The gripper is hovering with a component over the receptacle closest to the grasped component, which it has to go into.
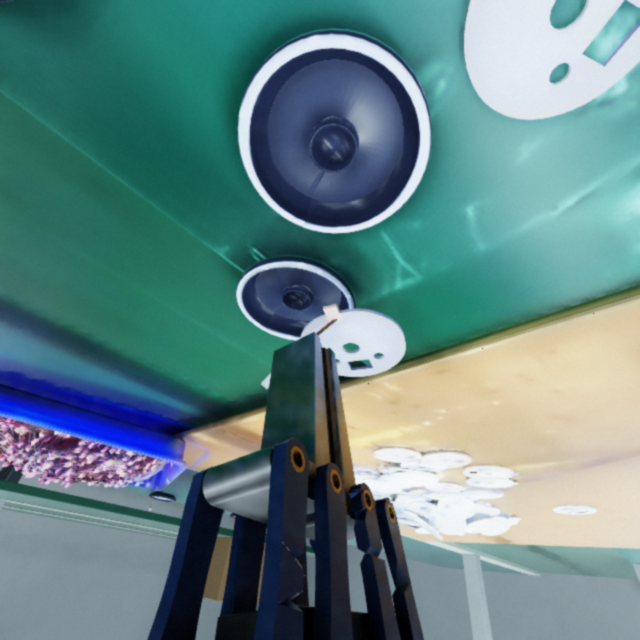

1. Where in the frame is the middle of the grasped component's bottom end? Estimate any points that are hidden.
[349, 343]

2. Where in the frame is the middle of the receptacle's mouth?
[295, 307]

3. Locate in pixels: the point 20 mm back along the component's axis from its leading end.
[346, 378]

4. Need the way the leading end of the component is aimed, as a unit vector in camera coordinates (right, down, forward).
[0.11, -0.76, 0.64]

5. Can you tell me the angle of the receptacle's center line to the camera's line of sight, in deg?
50 degrees

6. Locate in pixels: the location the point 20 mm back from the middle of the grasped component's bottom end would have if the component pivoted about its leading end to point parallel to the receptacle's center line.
[346, 378]

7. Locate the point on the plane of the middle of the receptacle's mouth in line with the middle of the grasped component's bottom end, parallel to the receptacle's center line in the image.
[351, 309]

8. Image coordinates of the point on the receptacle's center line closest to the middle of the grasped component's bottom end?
[288, 339]

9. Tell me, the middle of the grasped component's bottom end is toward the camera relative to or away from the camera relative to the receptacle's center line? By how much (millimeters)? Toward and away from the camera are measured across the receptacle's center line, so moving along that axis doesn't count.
toward, 4 mm

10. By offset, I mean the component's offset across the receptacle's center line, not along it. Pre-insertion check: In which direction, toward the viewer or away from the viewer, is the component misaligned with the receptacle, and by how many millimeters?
Toward the viewer, 4 mm
